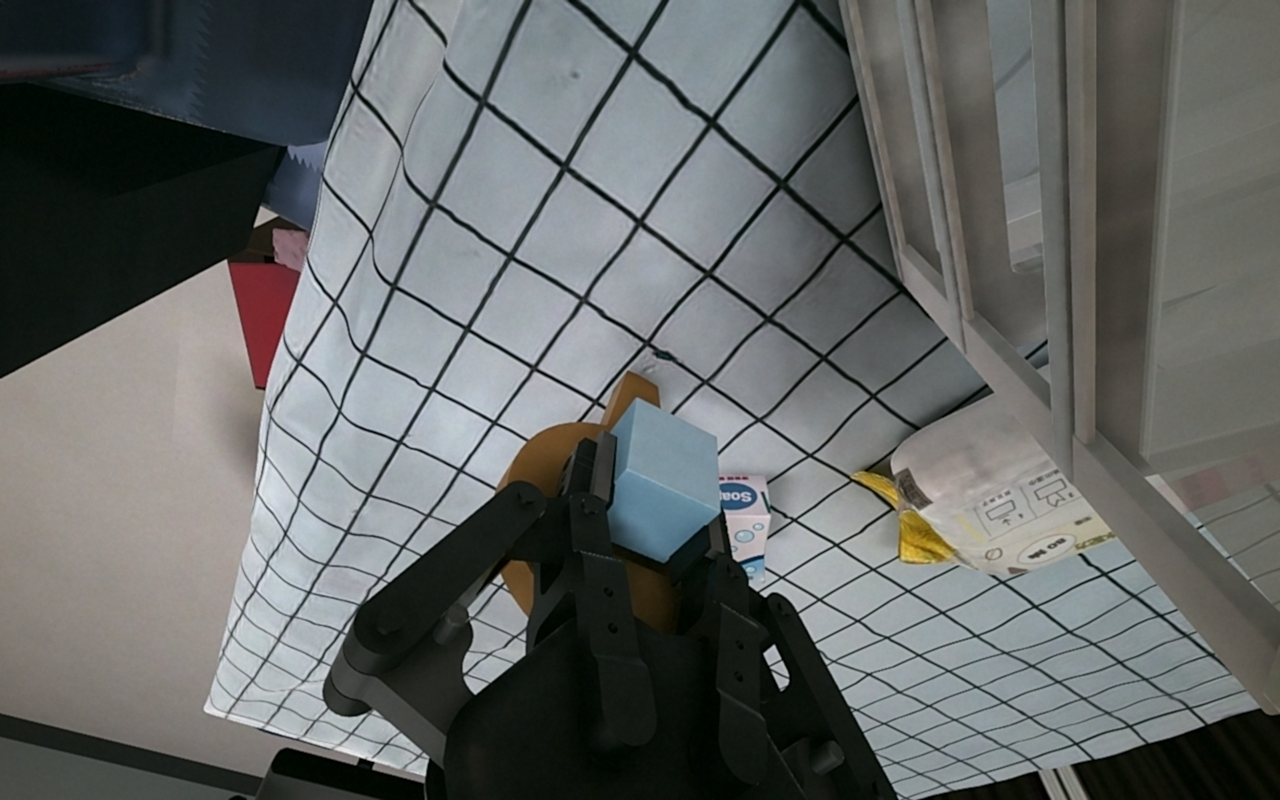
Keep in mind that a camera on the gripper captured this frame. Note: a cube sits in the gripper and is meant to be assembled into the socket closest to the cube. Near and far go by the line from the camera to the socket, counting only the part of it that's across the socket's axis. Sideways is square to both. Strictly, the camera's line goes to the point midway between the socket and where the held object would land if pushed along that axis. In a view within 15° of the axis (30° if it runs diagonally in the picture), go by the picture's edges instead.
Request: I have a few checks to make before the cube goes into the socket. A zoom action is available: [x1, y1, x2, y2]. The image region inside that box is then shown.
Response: [550, 350, 780, 580]
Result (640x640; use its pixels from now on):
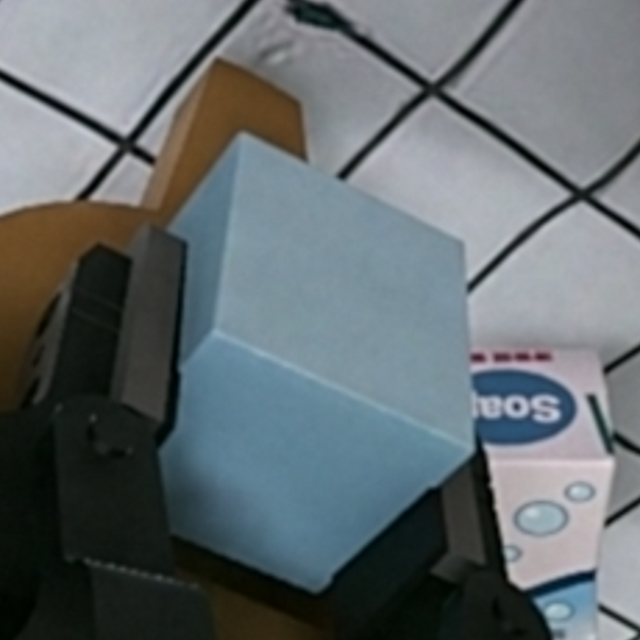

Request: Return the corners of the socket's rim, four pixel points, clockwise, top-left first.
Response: (126, 322), (336, 424), (333, 635), (88, 529)

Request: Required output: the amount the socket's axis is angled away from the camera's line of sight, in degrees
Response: 48

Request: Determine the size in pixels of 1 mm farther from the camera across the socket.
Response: 4.9

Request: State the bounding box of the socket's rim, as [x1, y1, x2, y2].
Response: [88, 322, 336, 635]

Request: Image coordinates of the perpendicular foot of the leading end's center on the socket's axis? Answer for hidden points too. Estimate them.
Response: (237, 457)

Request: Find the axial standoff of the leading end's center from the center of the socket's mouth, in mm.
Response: 3

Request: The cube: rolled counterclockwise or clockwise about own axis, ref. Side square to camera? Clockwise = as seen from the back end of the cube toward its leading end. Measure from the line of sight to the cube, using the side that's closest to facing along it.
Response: counterclockwise

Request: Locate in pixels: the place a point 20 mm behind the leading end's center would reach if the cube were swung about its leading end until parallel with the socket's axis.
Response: (293, 347)

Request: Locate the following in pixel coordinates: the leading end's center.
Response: (213, 435)

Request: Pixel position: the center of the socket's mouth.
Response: (224, 471)

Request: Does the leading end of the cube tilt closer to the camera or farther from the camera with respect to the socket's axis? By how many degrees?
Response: 4° farther

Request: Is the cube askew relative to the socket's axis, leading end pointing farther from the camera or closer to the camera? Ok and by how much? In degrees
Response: 4° farther

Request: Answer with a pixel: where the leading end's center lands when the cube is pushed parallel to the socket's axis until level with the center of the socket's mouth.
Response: (201, 449)

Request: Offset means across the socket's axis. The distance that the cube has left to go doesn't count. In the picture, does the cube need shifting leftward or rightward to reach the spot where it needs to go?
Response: It needs shifting rightward.

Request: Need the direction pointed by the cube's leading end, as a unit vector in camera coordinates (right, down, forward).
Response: [-0.50, 0.65, 0.58]
